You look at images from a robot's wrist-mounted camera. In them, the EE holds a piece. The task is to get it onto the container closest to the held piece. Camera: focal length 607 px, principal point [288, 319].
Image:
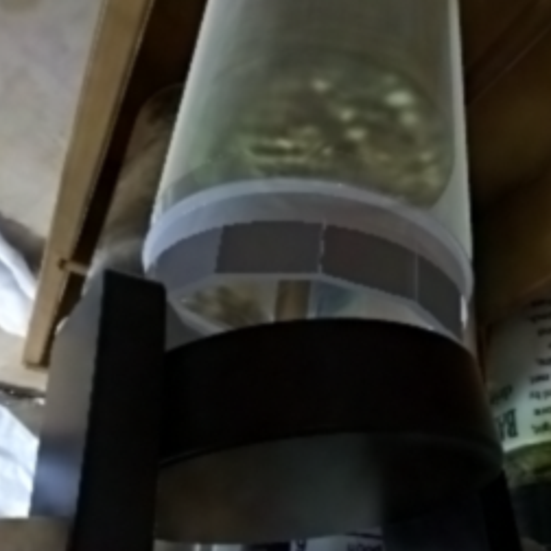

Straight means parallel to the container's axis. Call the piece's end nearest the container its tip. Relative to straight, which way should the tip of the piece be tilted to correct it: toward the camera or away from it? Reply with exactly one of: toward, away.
toward
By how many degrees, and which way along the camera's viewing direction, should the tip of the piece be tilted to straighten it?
3° toward the camera
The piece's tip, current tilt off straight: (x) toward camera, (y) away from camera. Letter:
y
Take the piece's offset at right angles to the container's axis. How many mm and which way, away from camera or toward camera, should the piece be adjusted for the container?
3.6 mm toward the camera.
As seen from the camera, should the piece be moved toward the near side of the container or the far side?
near
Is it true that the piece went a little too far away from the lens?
Yes
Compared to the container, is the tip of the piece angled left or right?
Left.
